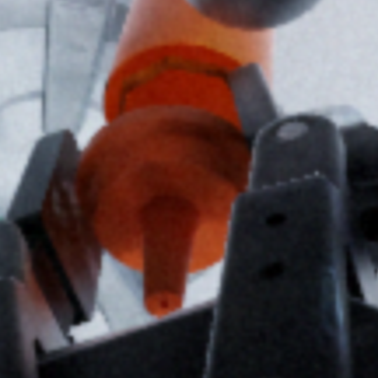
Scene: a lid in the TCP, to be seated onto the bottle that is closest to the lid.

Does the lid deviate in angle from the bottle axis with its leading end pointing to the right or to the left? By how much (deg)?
5° left
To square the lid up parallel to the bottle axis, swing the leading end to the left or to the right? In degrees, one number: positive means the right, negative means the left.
+5
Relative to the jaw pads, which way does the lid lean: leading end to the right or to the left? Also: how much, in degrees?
4° right
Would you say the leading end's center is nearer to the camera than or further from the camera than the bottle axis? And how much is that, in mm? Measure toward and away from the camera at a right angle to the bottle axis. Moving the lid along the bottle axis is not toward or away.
3.1 mm further
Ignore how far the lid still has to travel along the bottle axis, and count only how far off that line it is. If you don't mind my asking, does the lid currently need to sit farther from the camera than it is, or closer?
closer
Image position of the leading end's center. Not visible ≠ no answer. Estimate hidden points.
(169, 179)
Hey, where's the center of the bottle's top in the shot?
(184, 125)
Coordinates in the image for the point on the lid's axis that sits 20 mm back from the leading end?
(171, 252)
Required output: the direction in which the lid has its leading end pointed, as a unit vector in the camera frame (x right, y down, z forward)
[-0.04, -0.53, 0.85]
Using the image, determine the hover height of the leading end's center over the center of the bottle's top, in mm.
13.7
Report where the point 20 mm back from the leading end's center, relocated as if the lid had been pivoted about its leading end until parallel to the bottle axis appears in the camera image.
(160, 252)
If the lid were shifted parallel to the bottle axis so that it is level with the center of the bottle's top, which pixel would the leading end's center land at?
(174, 137)
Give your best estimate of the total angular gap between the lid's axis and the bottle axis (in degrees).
5
